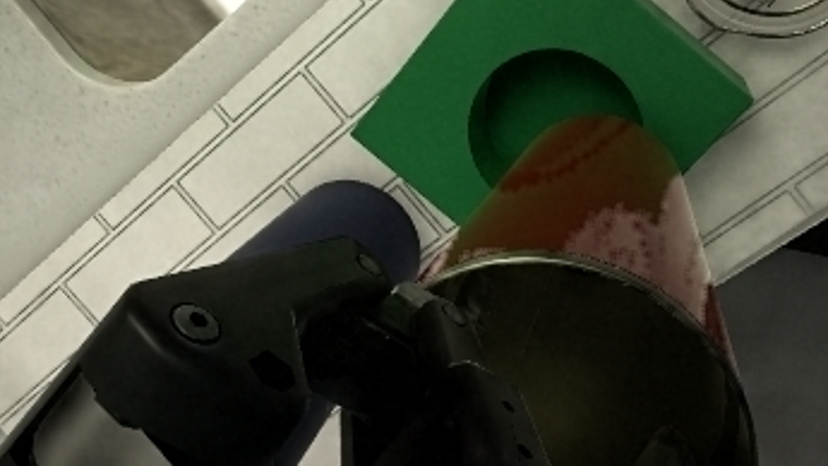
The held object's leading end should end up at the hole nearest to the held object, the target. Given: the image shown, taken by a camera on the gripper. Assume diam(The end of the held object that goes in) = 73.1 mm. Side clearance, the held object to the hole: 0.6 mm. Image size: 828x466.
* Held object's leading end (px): (598, 195)
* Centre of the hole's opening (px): (554, 136)
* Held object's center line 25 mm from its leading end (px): (593, 221)
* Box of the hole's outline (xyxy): [468, 49, 643, 219]
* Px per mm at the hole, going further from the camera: 2.3
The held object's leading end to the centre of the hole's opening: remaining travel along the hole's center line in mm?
Hard to tell from this far: about 0 to 19 mm. A closer look would help.
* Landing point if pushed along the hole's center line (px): (600, 187)
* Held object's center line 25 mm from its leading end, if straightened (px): (592, 223)
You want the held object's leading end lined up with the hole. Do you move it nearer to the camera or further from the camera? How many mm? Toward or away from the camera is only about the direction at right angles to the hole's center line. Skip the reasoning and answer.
16 mm nearer
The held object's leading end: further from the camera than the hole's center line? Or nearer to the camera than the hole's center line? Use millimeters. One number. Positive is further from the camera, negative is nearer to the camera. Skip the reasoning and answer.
16
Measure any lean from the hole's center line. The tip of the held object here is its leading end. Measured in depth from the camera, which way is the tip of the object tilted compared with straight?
Away from the camera
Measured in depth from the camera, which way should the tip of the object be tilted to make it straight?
Toward the camera
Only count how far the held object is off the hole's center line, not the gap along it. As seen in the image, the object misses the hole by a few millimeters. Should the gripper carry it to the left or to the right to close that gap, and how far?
To the left, 24 mm
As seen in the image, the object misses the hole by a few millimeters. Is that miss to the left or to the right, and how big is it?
To the right, 24 mm
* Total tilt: 2 deg
